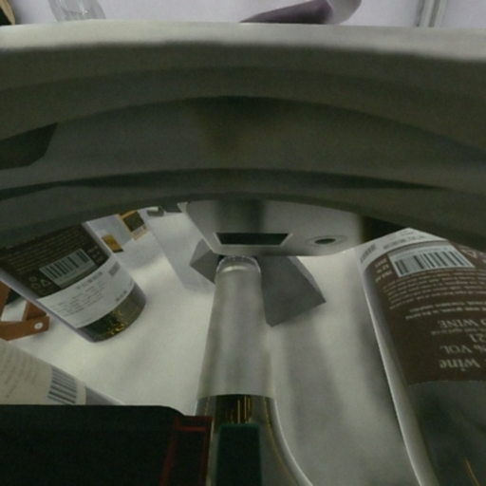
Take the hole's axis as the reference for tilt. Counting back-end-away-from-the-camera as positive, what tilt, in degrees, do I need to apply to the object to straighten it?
-6 degrees
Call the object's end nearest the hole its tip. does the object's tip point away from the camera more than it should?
no
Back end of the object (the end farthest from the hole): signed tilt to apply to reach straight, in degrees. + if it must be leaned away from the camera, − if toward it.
-6°
